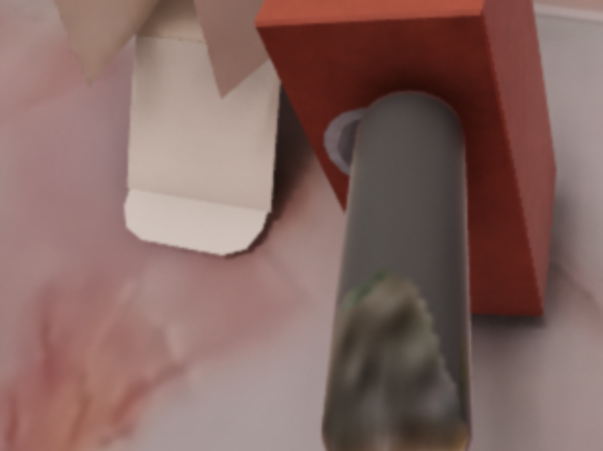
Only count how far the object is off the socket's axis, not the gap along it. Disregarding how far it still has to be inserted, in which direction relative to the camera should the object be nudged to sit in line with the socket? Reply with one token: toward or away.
away
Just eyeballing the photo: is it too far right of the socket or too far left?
It's too far right.
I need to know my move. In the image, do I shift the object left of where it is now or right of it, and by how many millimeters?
Left of it, 2.5 mm
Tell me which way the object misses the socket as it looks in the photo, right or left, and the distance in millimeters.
Right, 2.5 millimeters
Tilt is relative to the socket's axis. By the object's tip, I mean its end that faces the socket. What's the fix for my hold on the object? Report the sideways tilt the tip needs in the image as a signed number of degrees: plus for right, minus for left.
7°
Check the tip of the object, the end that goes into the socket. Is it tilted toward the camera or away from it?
Away from it
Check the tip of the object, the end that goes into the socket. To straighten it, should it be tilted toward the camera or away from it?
Toward the camera
